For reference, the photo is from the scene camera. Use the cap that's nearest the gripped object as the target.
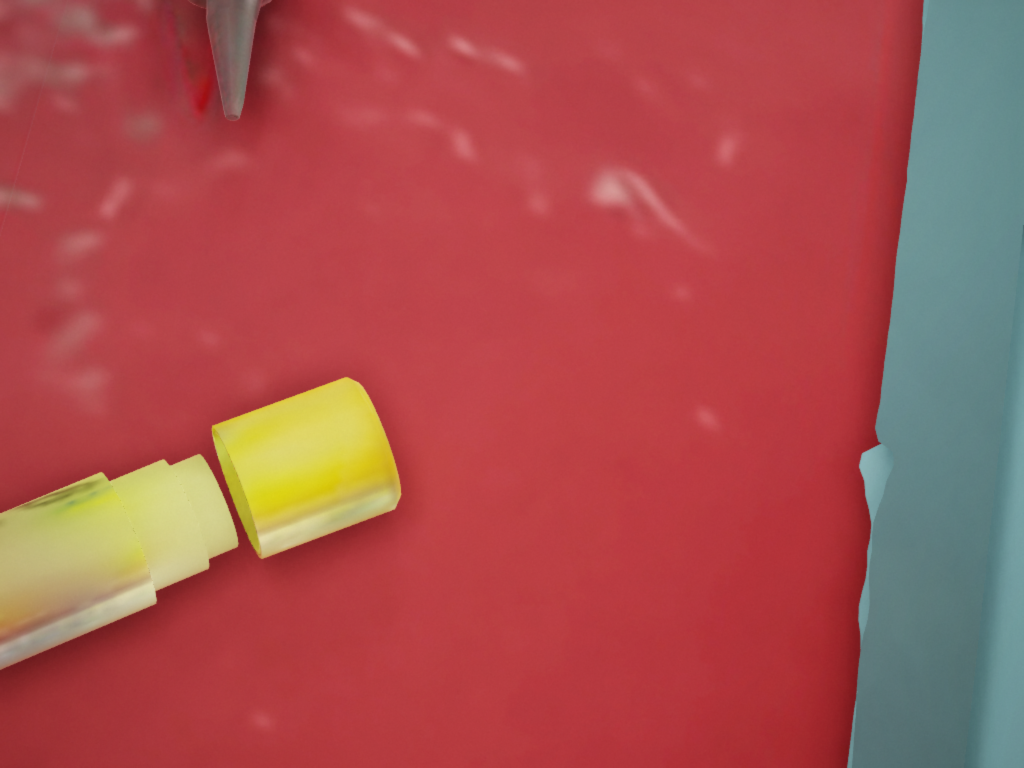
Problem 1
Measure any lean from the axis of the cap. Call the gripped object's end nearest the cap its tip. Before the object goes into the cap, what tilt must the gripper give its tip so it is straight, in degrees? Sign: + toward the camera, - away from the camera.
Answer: +2°
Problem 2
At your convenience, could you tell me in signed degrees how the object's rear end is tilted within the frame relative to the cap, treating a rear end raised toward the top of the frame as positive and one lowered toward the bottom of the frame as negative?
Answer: -2°
